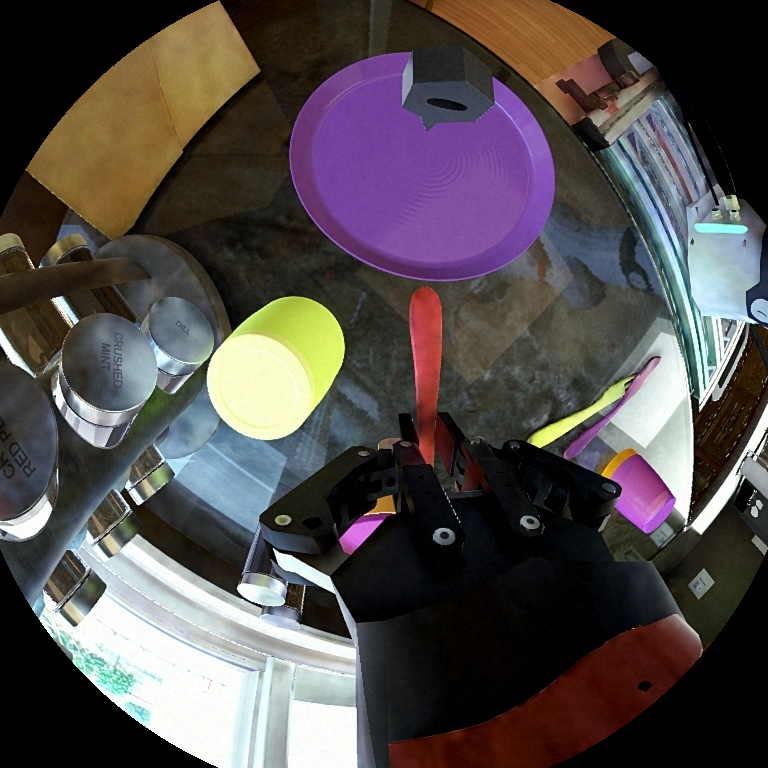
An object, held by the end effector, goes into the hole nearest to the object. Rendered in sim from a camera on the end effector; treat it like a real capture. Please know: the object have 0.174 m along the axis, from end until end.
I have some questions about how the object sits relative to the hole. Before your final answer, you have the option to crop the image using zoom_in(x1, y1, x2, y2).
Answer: zoom_in(180, 0, 640, 460)
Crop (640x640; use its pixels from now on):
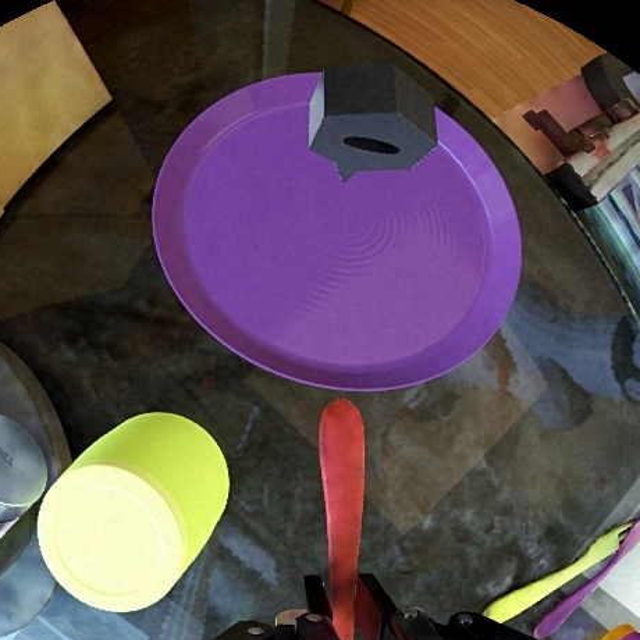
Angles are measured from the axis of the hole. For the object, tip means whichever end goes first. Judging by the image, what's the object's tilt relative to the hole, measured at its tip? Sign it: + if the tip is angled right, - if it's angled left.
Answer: -4°
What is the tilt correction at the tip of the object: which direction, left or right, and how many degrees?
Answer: Right, 4°
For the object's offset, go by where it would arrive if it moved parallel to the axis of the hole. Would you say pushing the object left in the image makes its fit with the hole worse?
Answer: Yes
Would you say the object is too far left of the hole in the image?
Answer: Yes
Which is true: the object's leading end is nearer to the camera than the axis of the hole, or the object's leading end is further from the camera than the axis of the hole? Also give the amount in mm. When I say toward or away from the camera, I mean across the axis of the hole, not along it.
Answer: Further, 0.1 mm
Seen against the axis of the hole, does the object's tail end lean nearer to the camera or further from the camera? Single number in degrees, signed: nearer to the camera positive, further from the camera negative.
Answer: 10
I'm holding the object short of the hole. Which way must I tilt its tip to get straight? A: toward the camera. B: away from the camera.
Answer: A
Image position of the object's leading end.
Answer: (341, 398)
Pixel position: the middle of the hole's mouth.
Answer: (371, 145)
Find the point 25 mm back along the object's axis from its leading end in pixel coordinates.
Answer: (341, 460)
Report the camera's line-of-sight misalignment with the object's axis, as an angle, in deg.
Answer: 82°
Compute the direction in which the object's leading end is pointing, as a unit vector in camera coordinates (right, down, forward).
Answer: [0.00, -0.98, -0.19]
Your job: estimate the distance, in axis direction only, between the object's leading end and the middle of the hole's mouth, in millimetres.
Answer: 117.8 mm
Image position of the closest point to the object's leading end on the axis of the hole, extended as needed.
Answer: (366, 400)
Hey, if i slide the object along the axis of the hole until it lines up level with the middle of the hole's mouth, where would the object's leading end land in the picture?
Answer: (348, 144)
